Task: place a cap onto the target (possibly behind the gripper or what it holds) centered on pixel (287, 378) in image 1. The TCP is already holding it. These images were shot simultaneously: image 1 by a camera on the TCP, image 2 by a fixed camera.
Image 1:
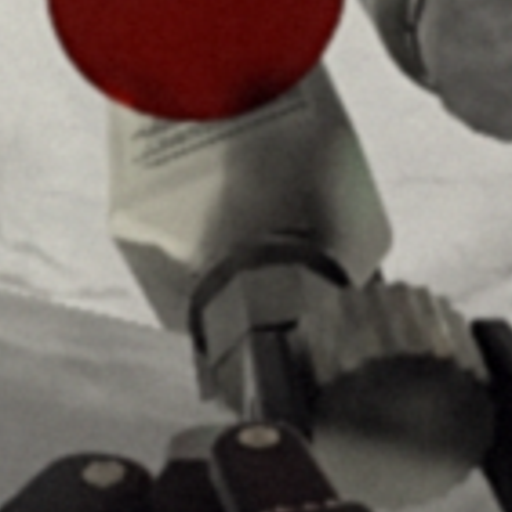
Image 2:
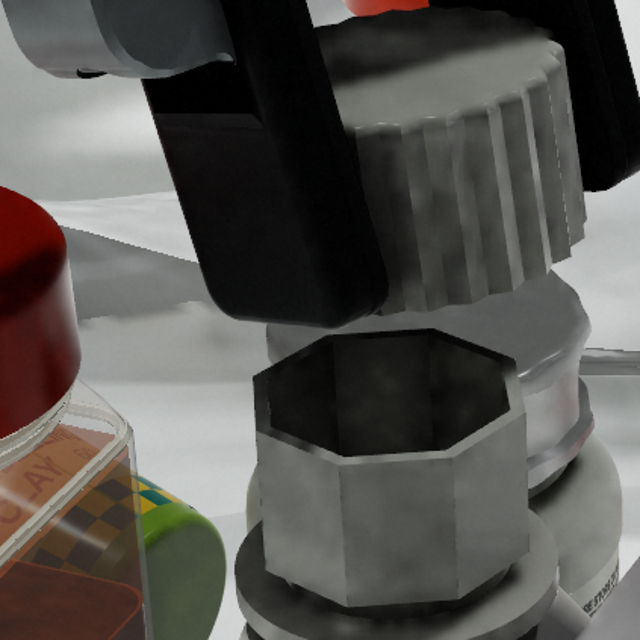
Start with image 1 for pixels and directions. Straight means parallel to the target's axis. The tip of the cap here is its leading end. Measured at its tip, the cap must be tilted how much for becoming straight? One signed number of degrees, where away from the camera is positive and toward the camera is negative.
-6°

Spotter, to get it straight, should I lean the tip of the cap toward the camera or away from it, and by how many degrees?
Toward the camera, 6°

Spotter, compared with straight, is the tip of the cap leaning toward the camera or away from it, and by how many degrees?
Away from the camera, 6°

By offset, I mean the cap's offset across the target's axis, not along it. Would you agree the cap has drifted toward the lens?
Yes

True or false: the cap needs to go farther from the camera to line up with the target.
True

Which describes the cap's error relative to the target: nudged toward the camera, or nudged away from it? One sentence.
It's nudged toward the camera.

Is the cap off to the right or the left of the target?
It's off to the right.
